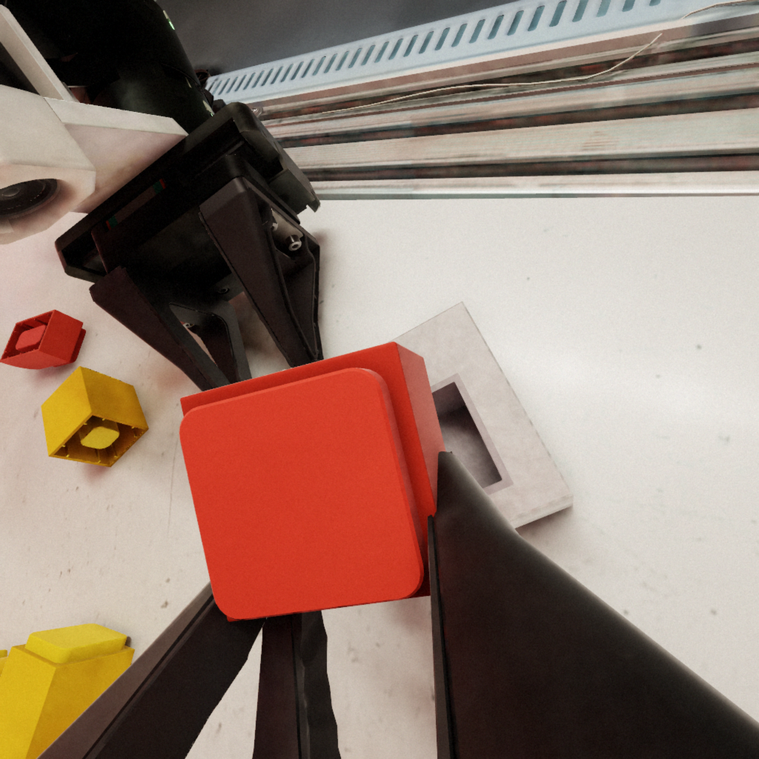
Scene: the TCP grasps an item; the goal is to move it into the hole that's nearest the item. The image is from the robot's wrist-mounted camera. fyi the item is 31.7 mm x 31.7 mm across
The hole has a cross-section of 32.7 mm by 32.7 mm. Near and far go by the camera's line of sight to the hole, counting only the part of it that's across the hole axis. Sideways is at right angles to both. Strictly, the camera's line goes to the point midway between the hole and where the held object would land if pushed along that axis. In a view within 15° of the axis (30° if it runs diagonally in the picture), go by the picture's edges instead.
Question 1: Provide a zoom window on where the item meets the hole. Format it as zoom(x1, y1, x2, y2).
zoom(90, 309, 540, 759)
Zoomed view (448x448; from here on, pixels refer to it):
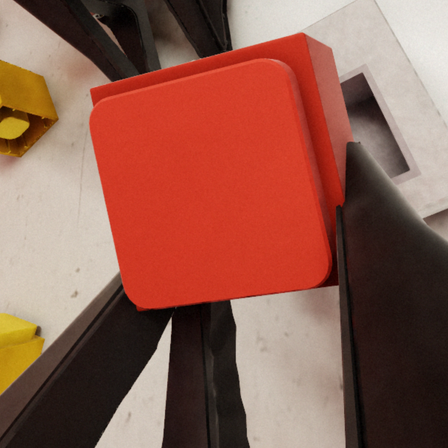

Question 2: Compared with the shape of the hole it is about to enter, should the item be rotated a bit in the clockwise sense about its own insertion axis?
No

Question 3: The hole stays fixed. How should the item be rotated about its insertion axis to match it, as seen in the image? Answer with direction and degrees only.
counterclockwise 13.2 degrees

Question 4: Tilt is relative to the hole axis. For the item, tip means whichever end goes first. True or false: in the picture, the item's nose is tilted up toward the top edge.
True

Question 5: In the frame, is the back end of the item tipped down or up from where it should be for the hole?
down

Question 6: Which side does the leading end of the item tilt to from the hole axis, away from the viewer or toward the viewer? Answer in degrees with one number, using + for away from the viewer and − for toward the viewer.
+22.4

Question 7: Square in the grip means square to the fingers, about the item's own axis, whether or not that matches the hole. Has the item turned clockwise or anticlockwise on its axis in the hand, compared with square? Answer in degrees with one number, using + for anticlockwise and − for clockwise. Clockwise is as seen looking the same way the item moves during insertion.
-12.5

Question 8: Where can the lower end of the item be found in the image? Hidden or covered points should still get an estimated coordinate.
[280, 131]

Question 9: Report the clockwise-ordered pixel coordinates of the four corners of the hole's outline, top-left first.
[273, 117], [362, 72], [410, 170], [306, 215]

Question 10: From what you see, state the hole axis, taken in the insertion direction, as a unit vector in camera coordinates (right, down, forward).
[0.41, 0.36, 0.84]

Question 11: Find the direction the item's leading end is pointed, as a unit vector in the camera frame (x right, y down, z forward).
[0.20, -0.01, 0.98]

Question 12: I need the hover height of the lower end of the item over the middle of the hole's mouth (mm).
34.0

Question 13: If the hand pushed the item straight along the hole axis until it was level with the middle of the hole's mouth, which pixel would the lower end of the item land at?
[328, 157]

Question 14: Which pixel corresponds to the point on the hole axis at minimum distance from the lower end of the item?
[289, 110]

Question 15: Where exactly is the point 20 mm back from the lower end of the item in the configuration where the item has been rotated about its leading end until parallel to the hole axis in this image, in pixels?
[233, 107]
